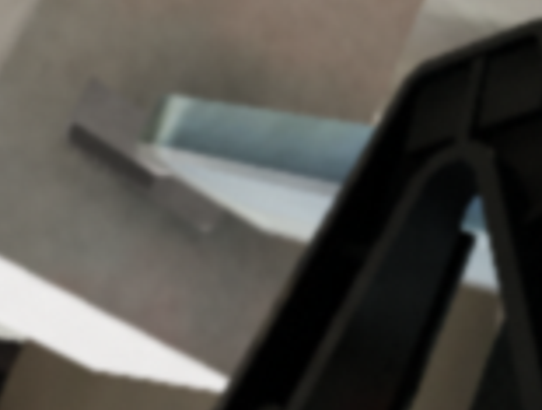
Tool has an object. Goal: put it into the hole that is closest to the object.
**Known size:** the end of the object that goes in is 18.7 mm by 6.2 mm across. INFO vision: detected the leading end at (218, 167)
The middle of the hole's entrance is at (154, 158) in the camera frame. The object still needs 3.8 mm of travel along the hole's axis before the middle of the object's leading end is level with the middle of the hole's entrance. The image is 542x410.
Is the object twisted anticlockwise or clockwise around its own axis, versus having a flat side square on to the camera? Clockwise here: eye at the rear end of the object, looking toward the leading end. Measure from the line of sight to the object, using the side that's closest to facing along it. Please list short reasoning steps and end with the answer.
Across its leading end, its midline runs from (203, 194) to (232, 140)
Square to the camera, that would run from (211, 197) to (225, 137)
So it's rolled about 17° clockwise
Final answer: clockwise
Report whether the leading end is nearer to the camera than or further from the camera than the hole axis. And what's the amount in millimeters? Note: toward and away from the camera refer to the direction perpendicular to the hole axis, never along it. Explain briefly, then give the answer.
Leading end at (218, 167), hole at (154, 158)
Gap along the axis ≈ 3.8 mm
Pushed straight in, it lands at (195, 167)
Its miss has a component of 40.9 px further from the camera
Scale that way ≈ 8.64 px/mm
Offset = 40.9 / 8.64 = 4.7 mm
Final answer: further, 4.7 mm
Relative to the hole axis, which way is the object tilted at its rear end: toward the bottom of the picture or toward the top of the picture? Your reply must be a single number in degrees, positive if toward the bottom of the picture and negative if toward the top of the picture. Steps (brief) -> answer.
Leading end at (218, 167)
30 mm back along its center line: (422, 212)
If it were straight, that would be at (434, 167)
The difference has a component of 44.9 px toward the bottom of the picture
At about 11.84 px/mm, that's 44.9 / 11.84 = 3.8 mm
Its rear end leans asin(3.8 / 30) = 7° that way, so its leading end points toward the top of the picture
Final answer: +7
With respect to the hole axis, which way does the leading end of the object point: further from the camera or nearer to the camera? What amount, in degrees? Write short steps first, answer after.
Leading end at (218, 167)
30 mm back along its center line: (422, 212)
If it were straight, that would be at (434, 167)
The difference has a component of 9.5 px nearer to the camera
At about 8.39 px/mm, that's 9.5 / 8.39 = 1.1 mm
Its rear end leans asin(1.1 / 30) = 2° that way, so its leading end points further from the camera
Final answer: further, 2°
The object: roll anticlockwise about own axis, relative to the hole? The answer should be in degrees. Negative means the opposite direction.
+2
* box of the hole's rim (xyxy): [57, 75, 239, 235]
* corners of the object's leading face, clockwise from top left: (162, 93), (296, 183), (269, 235), (131, 149)
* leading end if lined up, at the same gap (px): (177, 158)
